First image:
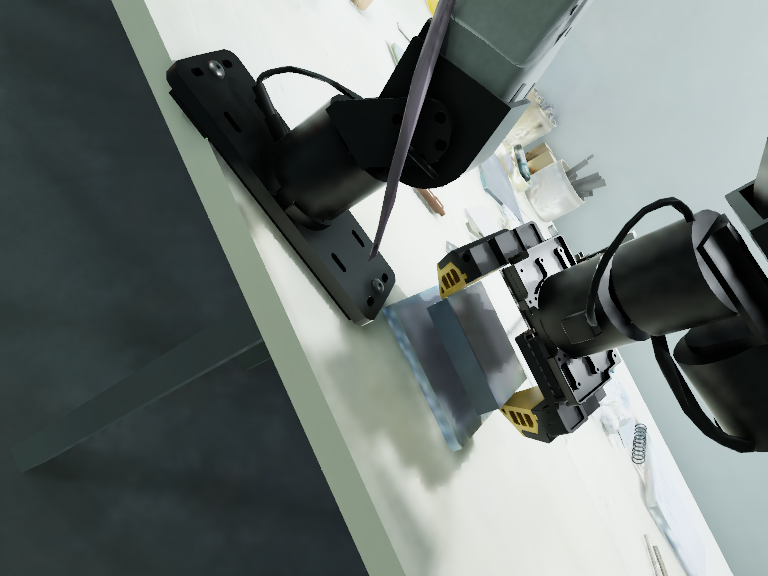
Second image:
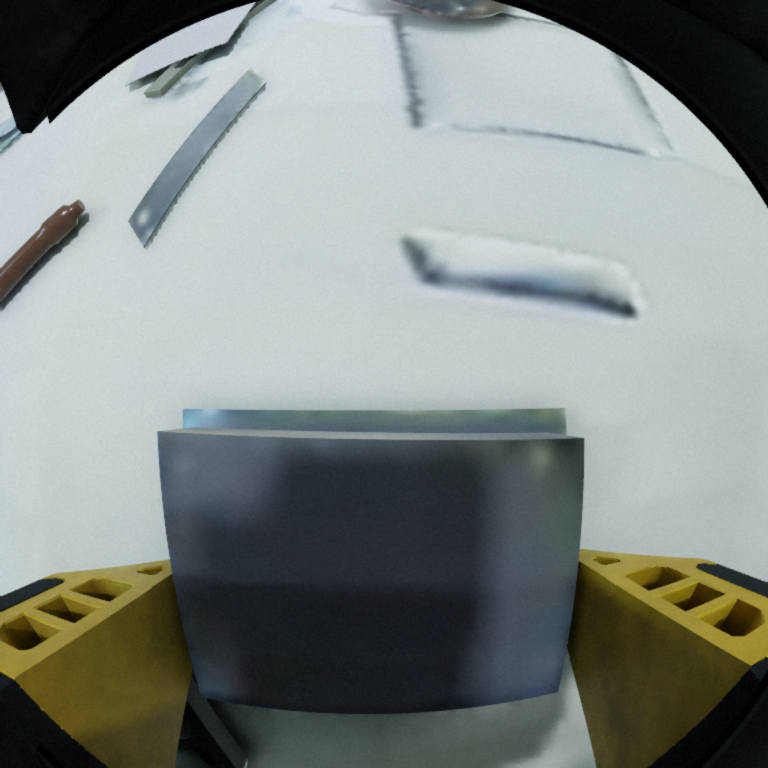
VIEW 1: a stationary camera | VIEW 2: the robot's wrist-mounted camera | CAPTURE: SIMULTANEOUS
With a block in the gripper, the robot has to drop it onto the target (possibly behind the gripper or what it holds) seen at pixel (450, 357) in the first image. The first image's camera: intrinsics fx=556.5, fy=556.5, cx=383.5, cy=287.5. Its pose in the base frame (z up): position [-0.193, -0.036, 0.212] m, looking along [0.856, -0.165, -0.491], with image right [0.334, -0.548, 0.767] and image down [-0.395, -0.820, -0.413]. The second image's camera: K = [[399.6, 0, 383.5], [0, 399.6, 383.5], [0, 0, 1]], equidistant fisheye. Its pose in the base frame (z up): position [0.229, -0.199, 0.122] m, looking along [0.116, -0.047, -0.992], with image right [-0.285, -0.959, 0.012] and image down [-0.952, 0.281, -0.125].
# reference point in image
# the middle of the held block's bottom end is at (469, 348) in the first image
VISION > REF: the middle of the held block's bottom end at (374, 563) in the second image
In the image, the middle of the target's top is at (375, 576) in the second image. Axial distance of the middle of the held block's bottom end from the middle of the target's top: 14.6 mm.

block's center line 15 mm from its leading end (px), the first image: (484, 341)
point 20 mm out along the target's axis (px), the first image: (471, 348)
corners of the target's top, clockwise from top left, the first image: (390, 303), (441, 282), (501, 403), (461, 449)
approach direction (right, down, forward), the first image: [-0.77, 0.41, 0.49]
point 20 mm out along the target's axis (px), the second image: (375, 603)
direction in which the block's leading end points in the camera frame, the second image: [-0.02, 0.05, 1.00]
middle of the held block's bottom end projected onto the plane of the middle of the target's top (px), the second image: (375, 547)
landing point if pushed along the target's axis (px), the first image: (454, 354)
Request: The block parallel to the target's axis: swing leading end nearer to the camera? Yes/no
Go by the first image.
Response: yes
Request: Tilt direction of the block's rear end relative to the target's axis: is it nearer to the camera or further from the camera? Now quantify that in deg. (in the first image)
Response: nearer, 4 degrees
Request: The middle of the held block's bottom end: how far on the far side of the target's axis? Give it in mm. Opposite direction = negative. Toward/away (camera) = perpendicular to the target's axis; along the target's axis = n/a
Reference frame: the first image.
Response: +9
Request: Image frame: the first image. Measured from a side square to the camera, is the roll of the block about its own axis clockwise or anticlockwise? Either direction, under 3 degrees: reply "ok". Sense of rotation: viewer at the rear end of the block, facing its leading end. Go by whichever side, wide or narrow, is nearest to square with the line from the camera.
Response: anticlockwise
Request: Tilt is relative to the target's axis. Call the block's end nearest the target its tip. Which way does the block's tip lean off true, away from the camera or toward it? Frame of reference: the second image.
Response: Toward
